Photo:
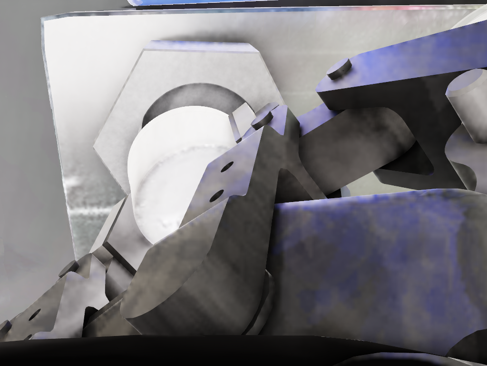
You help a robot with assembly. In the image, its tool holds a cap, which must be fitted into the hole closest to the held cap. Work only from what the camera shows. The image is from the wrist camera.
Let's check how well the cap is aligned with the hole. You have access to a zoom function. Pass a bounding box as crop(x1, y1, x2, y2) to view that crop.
crop(0, 30, 270, 300)
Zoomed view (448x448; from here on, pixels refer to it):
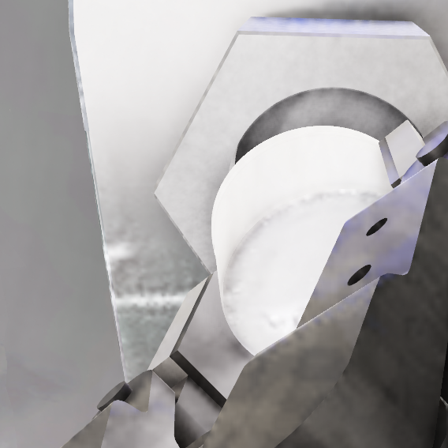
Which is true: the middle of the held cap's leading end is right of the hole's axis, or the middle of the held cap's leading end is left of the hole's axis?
left
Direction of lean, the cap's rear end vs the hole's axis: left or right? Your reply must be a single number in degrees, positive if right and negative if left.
8
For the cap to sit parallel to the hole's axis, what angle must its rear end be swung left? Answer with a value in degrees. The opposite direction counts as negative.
8
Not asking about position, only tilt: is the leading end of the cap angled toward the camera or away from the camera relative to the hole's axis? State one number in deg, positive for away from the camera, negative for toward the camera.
-10
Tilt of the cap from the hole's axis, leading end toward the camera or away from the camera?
toward
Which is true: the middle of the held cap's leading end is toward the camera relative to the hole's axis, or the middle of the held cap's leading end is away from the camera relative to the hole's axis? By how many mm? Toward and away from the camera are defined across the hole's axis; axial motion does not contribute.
away, 4.4 mm
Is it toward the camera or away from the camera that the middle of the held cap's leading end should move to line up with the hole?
toward
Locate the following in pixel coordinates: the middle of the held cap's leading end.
[318, 223]
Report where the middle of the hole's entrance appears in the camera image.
[334, 194]
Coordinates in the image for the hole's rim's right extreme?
[438, 191]
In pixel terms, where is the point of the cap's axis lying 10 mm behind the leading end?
[326, 250]
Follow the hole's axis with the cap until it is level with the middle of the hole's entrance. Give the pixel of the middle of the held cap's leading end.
[318, 215]
